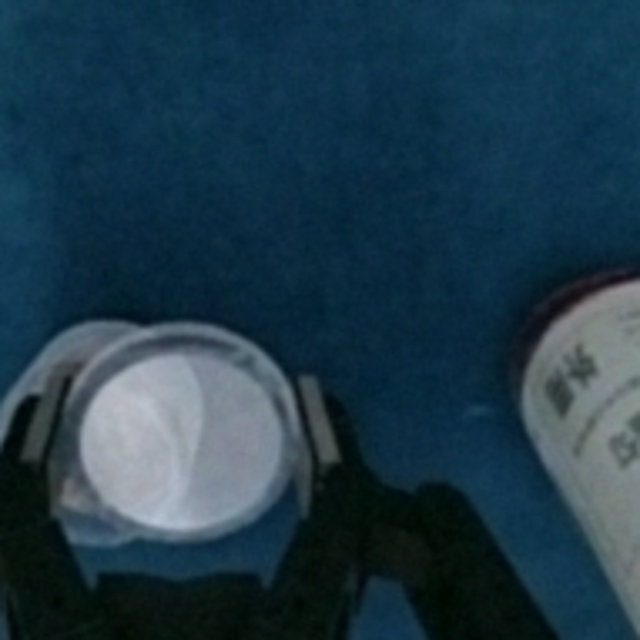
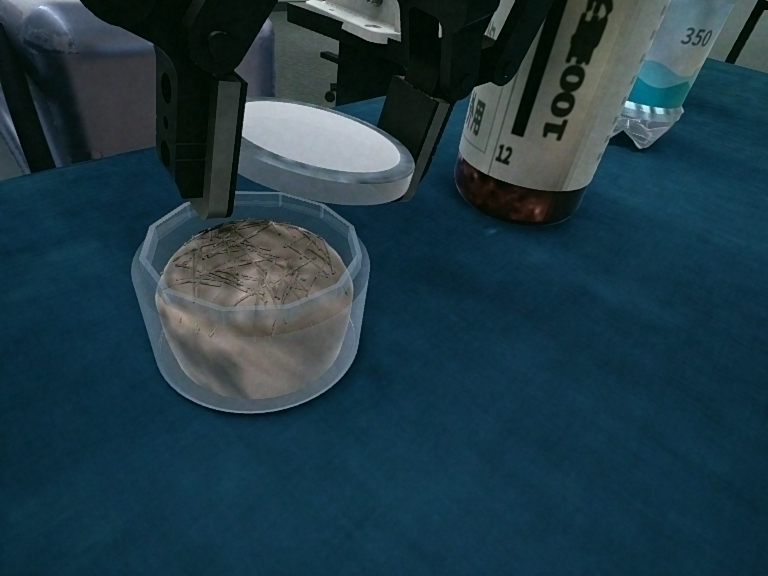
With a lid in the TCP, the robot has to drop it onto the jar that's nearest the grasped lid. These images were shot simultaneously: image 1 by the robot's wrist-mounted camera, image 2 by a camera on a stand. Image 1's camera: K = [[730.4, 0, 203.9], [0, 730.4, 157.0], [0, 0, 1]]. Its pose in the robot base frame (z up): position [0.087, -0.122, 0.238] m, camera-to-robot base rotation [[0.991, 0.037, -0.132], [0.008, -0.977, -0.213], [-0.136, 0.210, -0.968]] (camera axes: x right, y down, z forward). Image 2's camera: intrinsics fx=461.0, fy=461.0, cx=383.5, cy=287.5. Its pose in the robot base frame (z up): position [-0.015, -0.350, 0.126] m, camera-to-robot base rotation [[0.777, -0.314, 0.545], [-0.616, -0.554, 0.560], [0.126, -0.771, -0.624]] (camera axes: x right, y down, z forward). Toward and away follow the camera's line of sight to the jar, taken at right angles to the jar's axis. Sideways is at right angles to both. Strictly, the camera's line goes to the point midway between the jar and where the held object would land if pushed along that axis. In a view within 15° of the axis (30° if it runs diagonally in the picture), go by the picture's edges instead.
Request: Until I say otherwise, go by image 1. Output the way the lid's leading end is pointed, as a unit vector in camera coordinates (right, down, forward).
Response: [-0.02, -0.25, 0.97]

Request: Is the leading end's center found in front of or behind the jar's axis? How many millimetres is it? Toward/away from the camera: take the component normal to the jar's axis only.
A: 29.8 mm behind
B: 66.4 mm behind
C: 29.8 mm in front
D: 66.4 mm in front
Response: C

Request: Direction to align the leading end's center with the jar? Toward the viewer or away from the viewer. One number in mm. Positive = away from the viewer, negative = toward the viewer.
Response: 29.8

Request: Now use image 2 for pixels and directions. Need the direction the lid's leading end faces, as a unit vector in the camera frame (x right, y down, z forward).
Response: [-0.27, 0.79, 0.55]

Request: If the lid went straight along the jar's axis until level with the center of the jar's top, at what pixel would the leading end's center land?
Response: (312, 184)

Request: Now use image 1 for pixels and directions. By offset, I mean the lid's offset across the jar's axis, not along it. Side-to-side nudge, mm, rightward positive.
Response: -21.0 mm

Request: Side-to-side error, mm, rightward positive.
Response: 21.0 mm

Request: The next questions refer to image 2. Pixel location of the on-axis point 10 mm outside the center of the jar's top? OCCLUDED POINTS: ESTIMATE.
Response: (254, 207)

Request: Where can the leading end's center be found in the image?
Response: (313, 155)

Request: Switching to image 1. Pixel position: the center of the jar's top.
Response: (85, 465)

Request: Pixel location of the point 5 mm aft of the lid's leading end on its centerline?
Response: (181, 439)

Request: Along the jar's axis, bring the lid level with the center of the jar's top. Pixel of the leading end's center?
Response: (186, 408)

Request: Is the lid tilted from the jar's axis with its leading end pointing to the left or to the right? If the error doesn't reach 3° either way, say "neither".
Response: Left

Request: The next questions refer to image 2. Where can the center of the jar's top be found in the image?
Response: (256, 241)

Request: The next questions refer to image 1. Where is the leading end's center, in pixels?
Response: (181, 428)

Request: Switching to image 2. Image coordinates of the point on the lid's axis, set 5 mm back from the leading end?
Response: (316, 140)
